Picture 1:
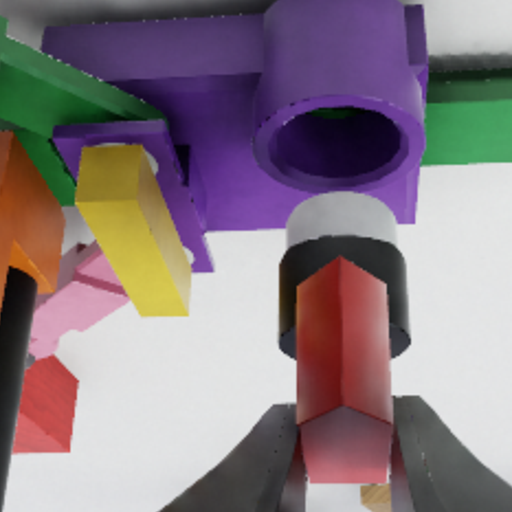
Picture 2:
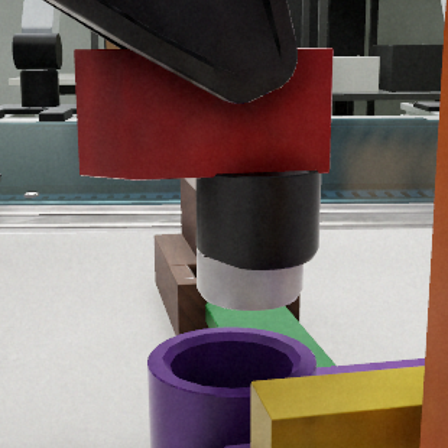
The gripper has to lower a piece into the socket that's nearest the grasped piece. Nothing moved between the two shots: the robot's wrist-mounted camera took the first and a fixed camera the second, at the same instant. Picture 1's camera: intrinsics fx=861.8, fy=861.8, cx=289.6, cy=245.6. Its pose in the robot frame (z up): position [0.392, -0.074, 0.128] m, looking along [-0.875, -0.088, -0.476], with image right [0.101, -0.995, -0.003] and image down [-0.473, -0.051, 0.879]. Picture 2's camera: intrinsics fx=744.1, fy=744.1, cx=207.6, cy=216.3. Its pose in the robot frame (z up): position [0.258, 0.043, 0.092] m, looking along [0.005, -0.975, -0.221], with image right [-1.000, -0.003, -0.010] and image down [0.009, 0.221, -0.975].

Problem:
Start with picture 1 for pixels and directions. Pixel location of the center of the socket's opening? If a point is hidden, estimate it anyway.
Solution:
(338, 150)
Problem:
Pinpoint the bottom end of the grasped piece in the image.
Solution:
(341, 216)
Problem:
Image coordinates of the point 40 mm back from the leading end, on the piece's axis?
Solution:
(345, 419)
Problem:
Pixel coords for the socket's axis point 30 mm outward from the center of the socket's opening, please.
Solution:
(342, 288)
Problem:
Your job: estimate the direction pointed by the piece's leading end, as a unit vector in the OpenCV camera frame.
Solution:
[0.01, -0.88, 0.47]
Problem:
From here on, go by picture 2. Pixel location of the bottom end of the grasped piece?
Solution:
(249, 295)
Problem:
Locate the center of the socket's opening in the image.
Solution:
(231, 357)
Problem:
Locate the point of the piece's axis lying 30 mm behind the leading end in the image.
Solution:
(250, 144)
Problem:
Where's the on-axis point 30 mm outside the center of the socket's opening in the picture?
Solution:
(231, 212)
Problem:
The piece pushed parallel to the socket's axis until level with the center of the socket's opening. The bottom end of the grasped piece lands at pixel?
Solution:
(249, 355)
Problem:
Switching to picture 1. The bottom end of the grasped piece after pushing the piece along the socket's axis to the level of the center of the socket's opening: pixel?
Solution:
(339, 160)
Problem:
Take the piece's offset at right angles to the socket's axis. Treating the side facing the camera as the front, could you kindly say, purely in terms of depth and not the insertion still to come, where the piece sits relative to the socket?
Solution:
Behind it
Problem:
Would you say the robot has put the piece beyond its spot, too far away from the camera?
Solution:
Yes
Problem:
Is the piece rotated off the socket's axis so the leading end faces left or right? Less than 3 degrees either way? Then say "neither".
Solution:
neither
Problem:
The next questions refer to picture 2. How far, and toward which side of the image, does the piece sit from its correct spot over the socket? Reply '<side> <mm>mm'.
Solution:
right 3.6mm
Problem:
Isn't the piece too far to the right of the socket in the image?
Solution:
Yes
